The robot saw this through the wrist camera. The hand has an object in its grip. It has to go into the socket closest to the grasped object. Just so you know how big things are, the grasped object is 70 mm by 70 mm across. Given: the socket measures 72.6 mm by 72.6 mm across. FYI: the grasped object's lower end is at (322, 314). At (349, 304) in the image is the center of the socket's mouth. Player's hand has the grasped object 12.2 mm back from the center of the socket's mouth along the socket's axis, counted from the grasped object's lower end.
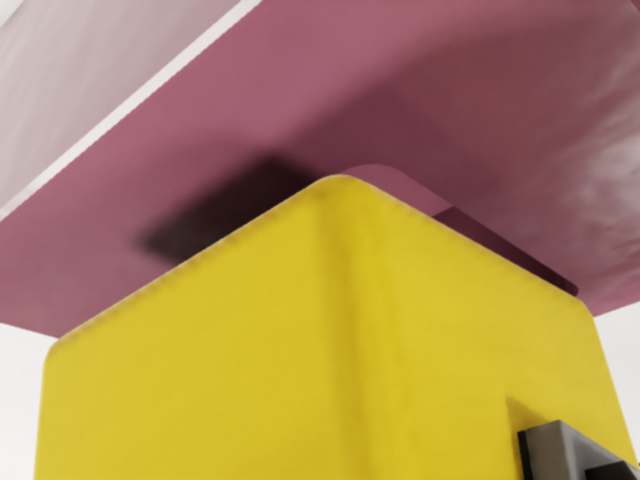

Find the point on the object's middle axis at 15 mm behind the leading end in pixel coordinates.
(331, 397)

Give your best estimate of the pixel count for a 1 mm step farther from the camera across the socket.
2.1

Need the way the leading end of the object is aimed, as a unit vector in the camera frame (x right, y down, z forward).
[-0.10, -0.87, 0.49]

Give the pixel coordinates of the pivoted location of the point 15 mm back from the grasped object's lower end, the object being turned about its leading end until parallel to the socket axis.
(328, 397)

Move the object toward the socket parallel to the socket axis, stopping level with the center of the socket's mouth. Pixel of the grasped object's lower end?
(318, 253)

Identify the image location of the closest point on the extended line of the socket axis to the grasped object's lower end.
(354, 359)

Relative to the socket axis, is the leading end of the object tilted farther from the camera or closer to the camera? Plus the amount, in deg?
2° closer

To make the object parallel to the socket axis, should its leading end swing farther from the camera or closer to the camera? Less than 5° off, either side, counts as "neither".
neither

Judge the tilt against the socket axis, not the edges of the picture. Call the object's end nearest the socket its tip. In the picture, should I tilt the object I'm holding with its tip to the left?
No

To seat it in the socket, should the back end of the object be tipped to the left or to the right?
left

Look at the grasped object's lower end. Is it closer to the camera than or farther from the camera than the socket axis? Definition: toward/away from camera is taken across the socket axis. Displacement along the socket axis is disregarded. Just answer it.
closer

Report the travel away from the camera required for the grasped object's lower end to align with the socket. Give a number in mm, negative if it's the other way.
22

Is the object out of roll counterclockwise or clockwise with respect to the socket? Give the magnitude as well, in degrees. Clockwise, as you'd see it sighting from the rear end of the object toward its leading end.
0°

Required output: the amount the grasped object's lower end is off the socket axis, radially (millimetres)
23
